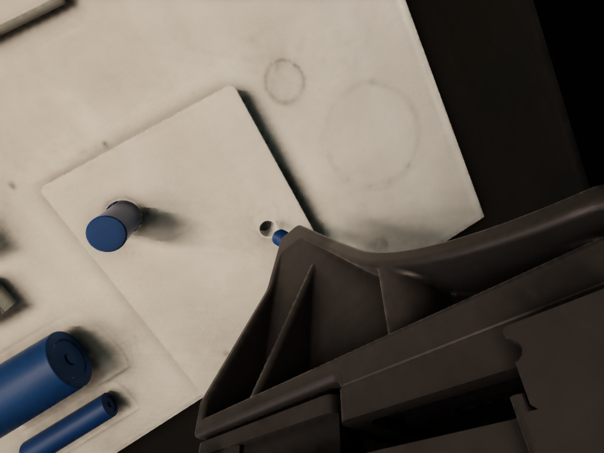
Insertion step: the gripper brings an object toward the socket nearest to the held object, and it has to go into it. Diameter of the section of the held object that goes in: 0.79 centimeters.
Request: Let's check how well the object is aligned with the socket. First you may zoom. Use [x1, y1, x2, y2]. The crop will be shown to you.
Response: [200, 180, 300, 280]
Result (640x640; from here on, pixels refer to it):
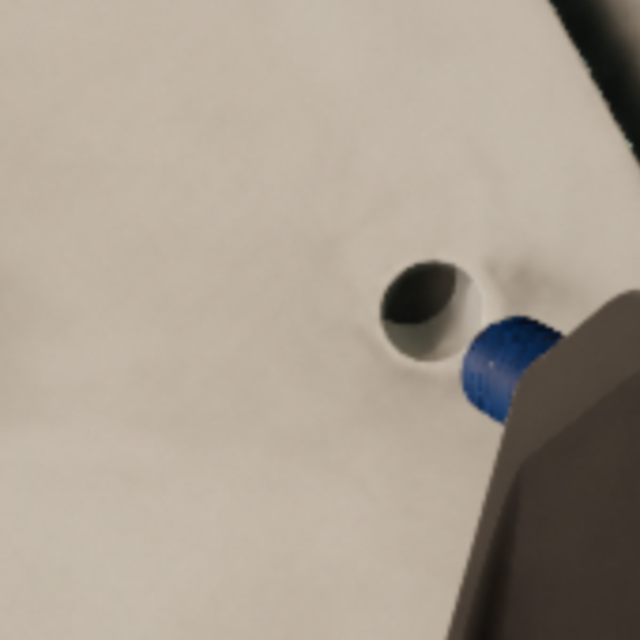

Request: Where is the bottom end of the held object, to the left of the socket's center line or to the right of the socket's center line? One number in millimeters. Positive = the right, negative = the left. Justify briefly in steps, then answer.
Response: Leading end at (509, 366), socket at (432, 312)
Gap along the axis ≈ 33.4 mm
Pushed straight in, it lands at (436, 271)
Its miss has a component of 3.9 px to the right
Scale that way ≈ 11.35 px/mm
Offset = 3.9 / 11.35 = 0.3 mm
Answer: 0.3

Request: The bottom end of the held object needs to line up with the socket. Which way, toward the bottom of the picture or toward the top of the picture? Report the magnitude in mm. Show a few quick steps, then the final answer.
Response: Leading end at (509, 366), socket at (432, 312)
Gap along the axis ≈ 33.4 mm
Pushed straight in, it lands at (436, 271)
Its miss has a component of 40.3 px toward the top of the picture
Scale that way ≈ 11.15 px/mm
Offset = 40.3 / 11.15 = 3.6 mm
Answer: 3.6 mm down

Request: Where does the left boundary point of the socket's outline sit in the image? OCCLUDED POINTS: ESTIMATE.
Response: (381, 315)

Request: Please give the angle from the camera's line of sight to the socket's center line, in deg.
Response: 16

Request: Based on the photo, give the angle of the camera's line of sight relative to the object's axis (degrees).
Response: 27

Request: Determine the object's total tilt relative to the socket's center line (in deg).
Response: 12
